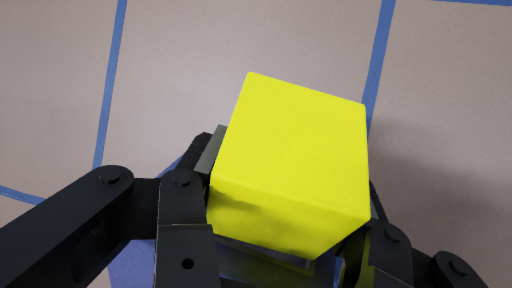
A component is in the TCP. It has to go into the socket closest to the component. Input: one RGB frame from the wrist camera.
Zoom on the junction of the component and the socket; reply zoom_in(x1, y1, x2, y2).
zoom_in(140, 28, 400, 288)
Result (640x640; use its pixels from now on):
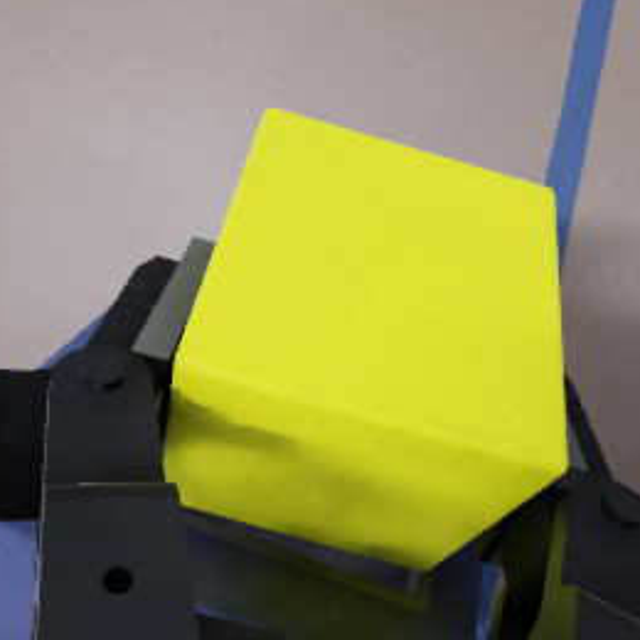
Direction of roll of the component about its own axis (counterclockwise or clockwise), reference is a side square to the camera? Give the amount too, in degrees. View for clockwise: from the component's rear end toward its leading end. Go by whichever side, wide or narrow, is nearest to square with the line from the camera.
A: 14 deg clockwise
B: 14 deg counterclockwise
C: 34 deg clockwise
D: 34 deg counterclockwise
B
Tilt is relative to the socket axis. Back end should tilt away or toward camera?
away
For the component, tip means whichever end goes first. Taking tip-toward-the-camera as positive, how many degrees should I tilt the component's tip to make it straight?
23 degrees
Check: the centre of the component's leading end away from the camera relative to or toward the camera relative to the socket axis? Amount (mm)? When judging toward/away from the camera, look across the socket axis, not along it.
toward, 5.5 mm
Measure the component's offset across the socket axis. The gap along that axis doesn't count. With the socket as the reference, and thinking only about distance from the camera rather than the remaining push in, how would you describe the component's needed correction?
Further from the camera
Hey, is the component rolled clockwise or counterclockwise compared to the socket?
counterclockwise
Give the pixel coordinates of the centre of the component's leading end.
(318, 411)
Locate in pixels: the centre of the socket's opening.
(309, 443)
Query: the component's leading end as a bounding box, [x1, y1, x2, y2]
[157, 280, 446, 575]
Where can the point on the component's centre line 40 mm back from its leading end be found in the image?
(377, 296)
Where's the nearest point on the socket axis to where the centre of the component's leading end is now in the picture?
(318, 394)
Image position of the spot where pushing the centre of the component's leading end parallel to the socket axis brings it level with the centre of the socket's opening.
(309, 461)
